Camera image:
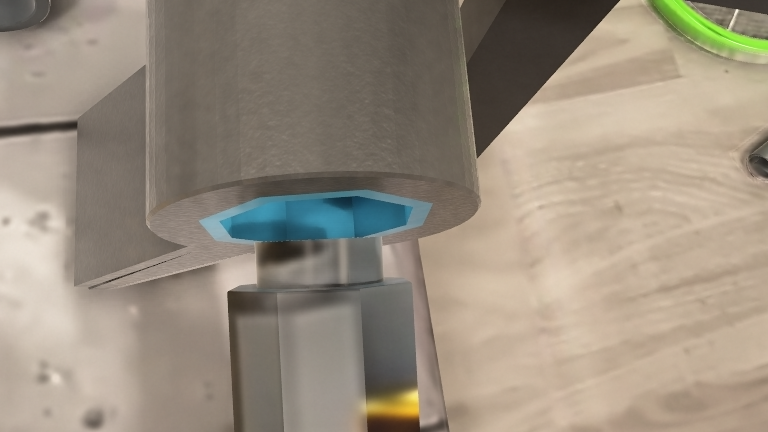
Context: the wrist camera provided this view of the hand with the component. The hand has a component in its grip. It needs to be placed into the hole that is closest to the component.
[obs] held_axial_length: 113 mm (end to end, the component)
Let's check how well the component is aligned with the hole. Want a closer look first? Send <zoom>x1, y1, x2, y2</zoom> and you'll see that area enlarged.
<zoom>160, 122, 470, 432</zoom>
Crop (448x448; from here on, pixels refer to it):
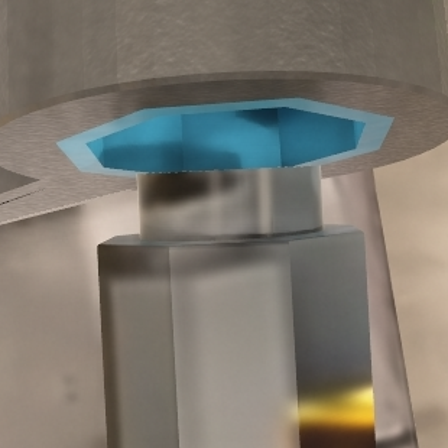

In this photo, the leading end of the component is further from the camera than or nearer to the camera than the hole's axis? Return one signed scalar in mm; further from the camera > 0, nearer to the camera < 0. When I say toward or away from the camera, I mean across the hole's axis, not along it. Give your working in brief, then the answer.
Leading end at (228, 167), hole at (228, 146)
Gap along the axis ≈ 2.6 mm
Pushed straight in, it lands at (227, 146)
Its miss has a component of 0.1 px further from the camera
Scale that way ≈ 1.9 px/mm
Offset = 0.1 / 1.9 = 0.1 mm
=> +0.1

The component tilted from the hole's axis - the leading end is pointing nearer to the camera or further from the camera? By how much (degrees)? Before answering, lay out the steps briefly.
If it were straight, the component would be seen about 78° from end-on
It's seen about 91° from end-on
Its rear end leans 91 - 78 = 13° further from the camera, so its leading end points nearer to the camera
=> 13° nearer

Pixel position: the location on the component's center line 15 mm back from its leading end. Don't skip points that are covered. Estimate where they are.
(235, 295)

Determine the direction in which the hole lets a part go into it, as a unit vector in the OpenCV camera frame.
[-0.08, -0.97, 0.23]
